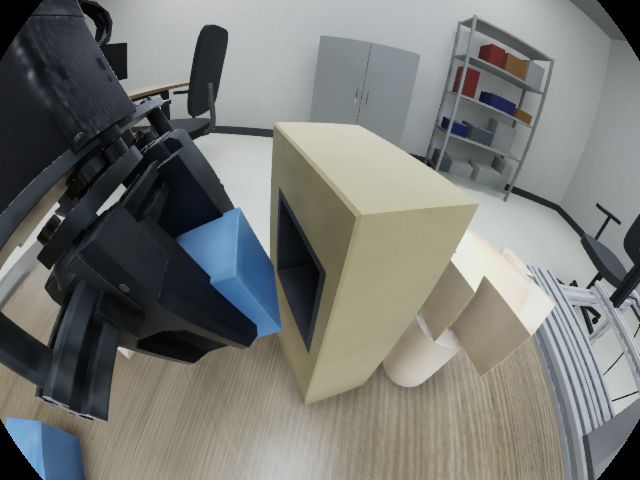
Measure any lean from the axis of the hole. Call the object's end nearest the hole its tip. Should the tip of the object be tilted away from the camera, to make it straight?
Yes

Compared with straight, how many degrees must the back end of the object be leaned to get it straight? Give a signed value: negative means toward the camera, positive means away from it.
-23.2°

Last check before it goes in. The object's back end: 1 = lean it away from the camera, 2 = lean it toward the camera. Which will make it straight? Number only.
2

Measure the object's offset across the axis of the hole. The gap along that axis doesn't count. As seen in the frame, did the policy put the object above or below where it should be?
Above

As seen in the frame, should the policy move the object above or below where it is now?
Below

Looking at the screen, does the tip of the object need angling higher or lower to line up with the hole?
Lower

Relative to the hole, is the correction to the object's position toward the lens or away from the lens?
Toward the lens

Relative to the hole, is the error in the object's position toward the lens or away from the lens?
Away from the lens

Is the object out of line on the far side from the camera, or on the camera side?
On the far side from the camera, 2.3 mm.
